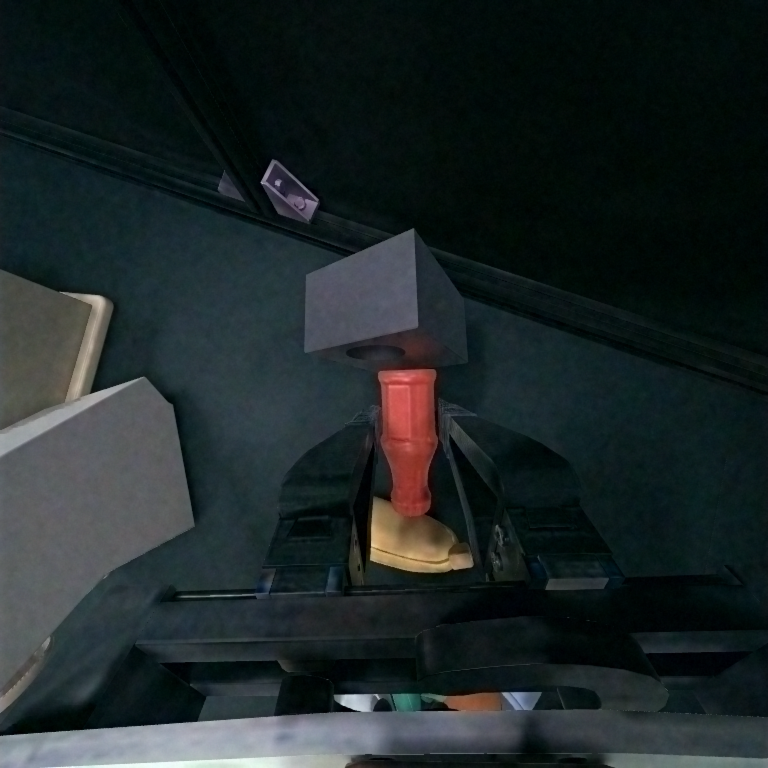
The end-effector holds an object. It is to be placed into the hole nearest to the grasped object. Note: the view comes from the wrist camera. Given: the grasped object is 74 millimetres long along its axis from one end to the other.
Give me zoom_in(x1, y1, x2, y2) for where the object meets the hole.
zoom_in(270, 310, 520, 560)
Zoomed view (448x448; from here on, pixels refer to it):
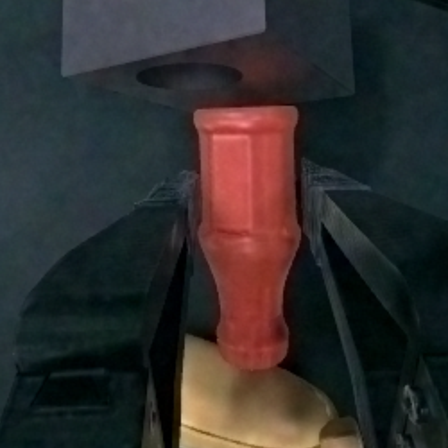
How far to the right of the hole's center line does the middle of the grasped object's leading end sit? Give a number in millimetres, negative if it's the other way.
16
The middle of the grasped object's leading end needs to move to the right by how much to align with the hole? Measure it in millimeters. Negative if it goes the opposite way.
-16
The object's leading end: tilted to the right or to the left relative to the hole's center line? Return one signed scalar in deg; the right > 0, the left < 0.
-1
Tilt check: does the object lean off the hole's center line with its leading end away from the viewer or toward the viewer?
toward
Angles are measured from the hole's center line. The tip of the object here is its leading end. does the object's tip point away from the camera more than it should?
no
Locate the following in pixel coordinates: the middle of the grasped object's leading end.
(245, 107)
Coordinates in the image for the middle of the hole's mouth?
(189, 77)
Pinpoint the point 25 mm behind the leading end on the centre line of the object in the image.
(248, 191)
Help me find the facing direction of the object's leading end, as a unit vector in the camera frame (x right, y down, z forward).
[-0.04, -1.00, -0.05]
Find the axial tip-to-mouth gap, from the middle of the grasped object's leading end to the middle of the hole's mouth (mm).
9 mm
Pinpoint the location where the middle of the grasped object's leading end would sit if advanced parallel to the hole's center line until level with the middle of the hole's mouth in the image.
(244, 75)
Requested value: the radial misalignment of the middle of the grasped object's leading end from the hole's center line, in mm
16 mm
